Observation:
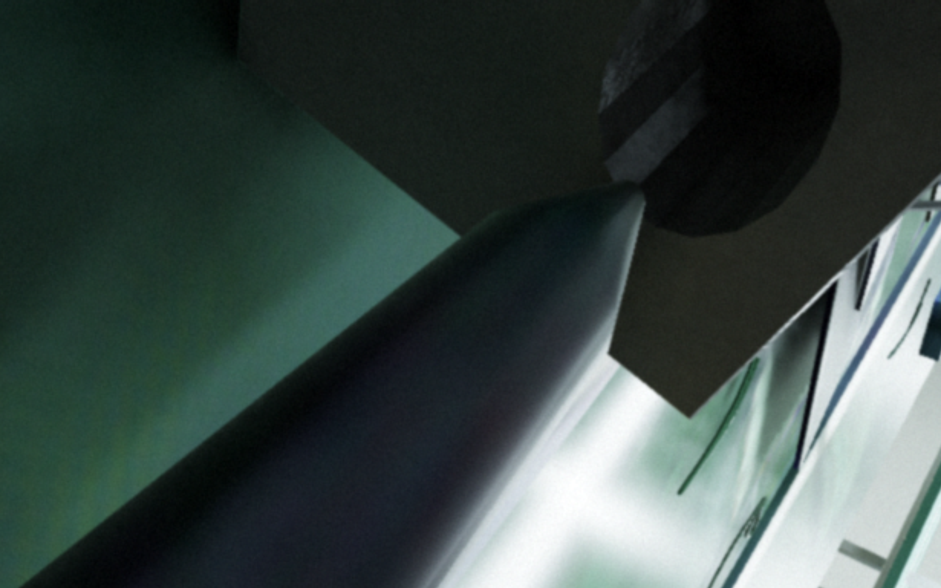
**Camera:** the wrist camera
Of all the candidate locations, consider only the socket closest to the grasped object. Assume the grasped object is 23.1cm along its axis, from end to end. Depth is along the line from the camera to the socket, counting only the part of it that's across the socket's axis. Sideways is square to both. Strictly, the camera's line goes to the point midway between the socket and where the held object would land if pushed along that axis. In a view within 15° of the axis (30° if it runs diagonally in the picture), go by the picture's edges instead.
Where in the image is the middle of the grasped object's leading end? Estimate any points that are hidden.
(624, 203)
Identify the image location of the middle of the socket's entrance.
(707, 110)
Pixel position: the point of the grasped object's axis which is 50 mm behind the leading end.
(348, 505)
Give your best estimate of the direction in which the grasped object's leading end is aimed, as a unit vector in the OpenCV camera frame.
[0.59, -0.61, 0.53]
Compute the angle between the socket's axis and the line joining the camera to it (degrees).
39.8 degrees
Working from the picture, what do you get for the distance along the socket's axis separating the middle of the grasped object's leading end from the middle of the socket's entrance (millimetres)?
5.3 mm
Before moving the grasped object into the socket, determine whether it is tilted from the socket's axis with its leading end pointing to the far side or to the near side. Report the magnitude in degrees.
near side, 1.0 degrees
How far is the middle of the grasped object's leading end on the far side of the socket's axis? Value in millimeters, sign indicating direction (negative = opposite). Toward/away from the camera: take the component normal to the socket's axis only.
14.0
